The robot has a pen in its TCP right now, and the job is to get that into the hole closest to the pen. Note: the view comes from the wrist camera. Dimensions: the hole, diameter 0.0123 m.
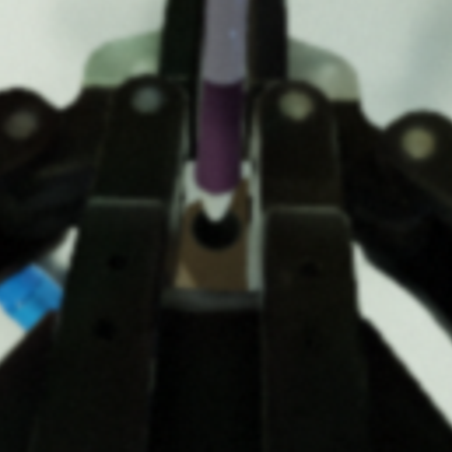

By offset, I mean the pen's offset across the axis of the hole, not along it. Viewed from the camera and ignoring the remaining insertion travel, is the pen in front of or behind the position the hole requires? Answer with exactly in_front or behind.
in_front
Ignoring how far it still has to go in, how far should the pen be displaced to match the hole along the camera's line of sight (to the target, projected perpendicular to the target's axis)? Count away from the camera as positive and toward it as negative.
+5.2 mm
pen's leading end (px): (215,213)
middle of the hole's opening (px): (216,228)
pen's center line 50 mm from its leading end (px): (222,77)
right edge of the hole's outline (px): (239,228)
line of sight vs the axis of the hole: 32°
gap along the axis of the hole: 15.1 mm
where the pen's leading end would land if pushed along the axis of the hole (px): (214,245)
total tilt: 2°
